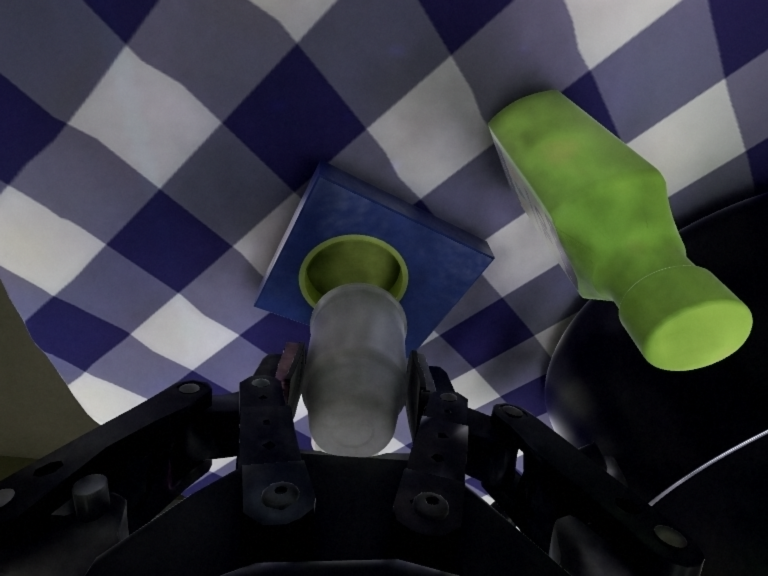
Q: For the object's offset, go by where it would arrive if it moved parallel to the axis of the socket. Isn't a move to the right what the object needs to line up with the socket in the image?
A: No

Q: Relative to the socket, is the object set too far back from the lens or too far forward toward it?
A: Too far back from the lens, 14 mm.

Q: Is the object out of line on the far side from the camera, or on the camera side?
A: On the far side from the camera, 14 mm.

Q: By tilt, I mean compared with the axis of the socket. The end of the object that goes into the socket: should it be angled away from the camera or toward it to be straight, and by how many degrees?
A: Toward the camera, 15°

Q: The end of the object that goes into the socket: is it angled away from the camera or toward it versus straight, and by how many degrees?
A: Away from the camera, 15°

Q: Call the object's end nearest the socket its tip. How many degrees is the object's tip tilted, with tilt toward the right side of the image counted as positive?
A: 3°
